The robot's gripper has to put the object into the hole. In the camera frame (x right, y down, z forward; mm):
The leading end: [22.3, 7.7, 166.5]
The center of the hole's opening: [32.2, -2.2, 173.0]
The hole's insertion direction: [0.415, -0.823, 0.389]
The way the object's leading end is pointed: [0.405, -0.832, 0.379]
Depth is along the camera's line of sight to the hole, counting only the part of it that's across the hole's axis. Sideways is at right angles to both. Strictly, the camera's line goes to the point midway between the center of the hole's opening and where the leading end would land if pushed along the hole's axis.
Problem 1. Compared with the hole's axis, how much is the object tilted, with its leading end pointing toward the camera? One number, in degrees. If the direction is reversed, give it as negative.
1
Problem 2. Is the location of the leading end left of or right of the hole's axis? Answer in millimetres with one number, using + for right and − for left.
-4.2
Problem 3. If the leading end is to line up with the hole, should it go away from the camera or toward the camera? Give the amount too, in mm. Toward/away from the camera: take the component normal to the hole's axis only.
1.6 mm away
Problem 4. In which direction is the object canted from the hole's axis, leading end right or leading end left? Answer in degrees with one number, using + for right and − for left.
-1
